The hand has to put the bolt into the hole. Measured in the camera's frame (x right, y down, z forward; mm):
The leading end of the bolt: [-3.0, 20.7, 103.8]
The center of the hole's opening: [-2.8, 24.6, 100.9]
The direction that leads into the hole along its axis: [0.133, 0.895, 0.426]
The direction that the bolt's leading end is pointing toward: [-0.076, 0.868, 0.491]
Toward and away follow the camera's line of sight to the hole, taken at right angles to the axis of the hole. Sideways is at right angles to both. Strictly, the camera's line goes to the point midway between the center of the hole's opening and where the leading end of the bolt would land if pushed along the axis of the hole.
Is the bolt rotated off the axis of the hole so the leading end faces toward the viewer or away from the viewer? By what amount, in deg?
5.7° away
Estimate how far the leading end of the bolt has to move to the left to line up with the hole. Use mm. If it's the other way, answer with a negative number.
1
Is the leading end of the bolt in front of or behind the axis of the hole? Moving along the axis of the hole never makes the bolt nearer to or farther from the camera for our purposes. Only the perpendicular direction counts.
Behind
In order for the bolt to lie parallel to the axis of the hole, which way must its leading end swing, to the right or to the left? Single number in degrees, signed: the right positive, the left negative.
11.3
